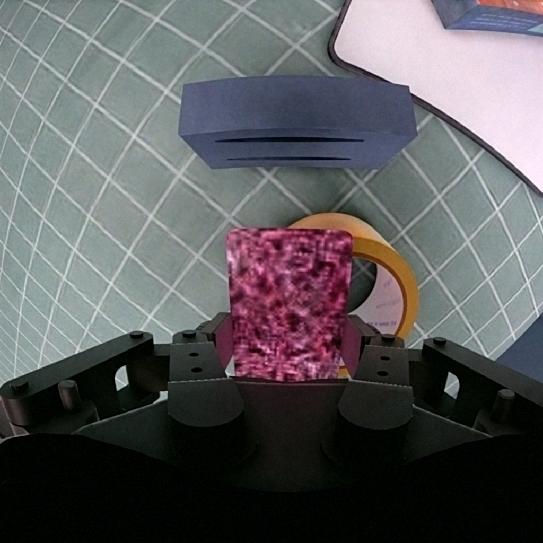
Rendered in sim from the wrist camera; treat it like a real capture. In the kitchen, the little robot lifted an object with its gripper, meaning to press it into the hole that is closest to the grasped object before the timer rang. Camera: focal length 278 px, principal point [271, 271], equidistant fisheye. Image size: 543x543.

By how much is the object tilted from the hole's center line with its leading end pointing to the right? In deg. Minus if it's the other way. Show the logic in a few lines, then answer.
Leading end at [290, 228]
50 mm back along its center line: [287, 331]
If it were straight, that would be at [289, 341]
The difference has a component of 2.0 px to the left
At about 2.14 px/mm, that's 2.0 / 2.14 = 0.9 mm
Its rear end leans asin(0.9 / 50) = 1° that way, so its leading end points to the right
Answer: +1

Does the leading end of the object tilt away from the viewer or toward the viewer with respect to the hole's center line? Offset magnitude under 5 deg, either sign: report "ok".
Toward

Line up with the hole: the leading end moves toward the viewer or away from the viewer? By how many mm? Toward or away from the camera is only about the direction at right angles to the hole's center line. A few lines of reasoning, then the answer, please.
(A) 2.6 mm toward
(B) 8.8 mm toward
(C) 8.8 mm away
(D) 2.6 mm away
Leading end at [290, 228], hole at [289, 158]
Gap along the axis ≈ 32.4 mm
Pushed straight in, it lands at [289, 156]
Its miss has a component of 1.9 px toward the viewer
Scale that way ≈ 0.72 px/mm
Offset = 1.9 / 0.72 = 2.6 mm
Answer: D
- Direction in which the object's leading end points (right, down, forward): [0.00, -0.95, -0.30]
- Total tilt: 13 deg
